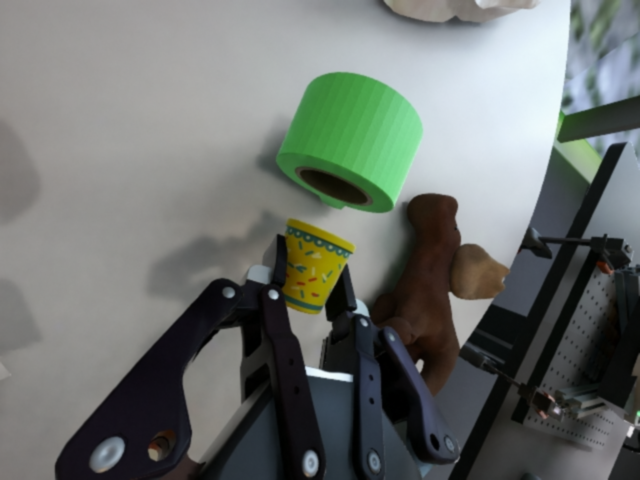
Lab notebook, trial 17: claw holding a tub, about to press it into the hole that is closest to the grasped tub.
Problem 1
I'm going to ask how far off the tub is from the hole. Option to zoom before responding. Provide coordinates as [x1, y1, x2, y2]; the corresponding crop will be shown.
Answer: [270, 130, 460, 320]
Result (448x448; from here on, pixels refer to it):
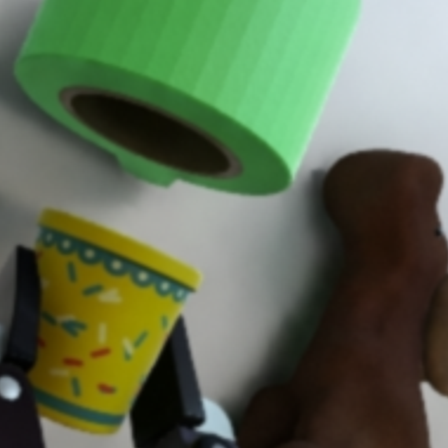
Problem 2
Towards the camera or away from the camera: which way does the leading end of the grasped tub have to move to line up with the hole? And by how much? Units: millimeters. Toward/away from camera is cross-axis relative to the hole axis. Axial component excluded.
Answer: Hard to tell from this view: somewhere between 3.0 mm away and 14.0 mm away. I'd look again from closer, or from another side.
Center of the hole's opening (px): (149, 137)
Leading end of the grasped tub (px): (122, 242)
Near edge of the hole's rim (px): (158, 111)
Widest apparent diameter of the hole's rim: 172 px
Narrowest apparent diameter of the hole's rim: 45 px
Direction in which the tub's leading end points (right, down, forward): [0.39, -0.92, 0.04]
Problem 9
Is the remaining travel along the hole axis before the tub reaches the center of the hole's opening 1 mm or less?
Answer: No
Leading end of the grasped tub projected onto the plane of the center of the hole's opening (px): (166, 139)
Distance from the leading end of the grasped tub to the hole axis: 6.8 mm
